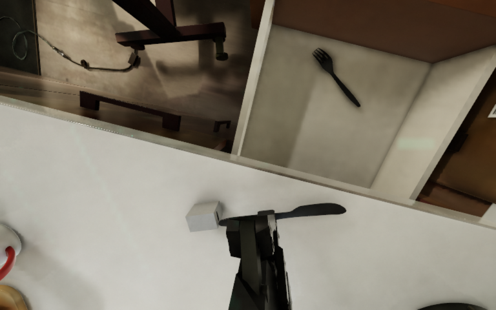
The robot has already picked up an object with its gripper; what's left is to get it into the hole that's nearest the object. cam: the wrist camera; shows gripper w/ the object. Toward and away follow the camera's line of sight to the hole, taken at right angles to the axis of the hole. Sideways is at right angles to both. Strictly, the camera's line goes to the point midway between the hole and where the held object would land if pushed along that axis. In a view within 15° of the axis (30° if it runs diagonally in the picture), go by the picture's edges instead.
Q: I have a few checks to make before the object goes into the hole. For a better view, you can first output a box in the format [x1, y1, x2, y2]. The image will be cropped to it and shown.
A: [180, 180, 280, 280]
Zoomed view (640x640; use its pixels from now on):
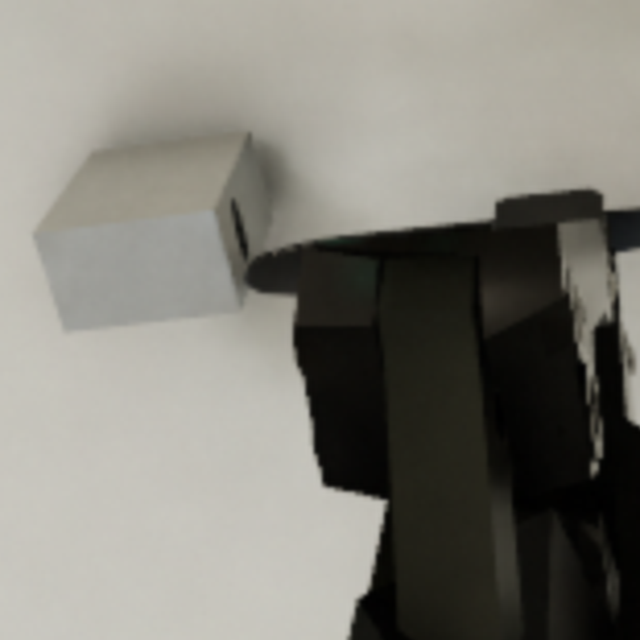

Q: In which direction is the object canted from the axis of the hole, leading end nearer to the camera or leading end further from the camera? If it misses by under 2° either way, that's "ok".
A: ok

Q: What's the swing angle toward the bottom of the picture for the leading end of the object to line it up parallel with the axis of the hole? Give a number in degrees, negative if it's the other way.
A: -0.6

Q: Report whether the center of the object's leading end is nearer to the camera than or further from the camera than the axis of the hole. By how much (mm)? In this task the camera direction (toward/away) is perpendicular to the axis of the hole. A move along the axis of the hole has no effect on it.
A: Hard to tell from this view: somewhere between 11 mm nearer and 0 mm. A closer look or another angle would help.

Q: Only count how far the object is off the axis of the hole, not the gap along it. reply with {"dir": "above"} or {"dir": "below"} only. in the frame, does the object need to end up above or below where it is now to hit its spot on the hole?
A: {"dir": "above"}

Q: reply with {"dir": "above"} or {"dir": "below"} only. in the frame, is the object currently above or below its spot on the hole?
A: {"dir": "below"}
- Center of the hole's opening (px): (240, 230)
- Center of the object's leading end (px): (245, 277)
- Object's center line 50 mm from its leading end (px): (486, 245)
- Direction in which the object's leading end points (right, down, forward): [-0.98, 0.17, 0.10]
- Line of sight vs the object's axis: 70.9°
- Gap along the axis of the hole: 3 mm
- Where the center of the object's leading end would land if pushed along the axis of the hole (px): (233, 278)
